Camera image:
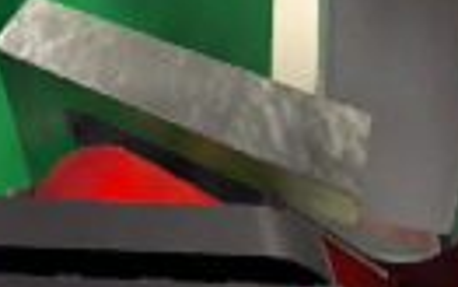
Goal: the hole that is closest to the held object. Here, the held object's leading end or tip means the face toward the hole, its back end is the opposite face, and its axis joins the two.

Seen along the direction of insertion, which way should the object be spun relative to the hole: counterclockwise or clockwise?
It should be spun counterclockwise.

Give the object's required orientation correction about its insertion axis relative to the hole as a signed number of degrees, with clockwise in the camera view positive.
-8°

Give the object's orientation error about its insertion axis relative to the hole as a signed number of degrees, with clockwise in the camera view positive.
8°

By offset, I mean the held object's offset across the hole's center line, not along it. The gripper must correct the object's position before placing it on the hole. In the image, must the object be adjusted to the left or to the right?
To the left

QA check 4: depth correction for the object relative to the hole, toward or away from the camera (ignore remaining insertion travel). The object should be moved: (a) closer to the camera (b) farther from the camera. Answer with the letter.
b

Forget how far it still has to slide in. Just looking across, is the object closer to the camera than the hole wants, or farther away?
closer
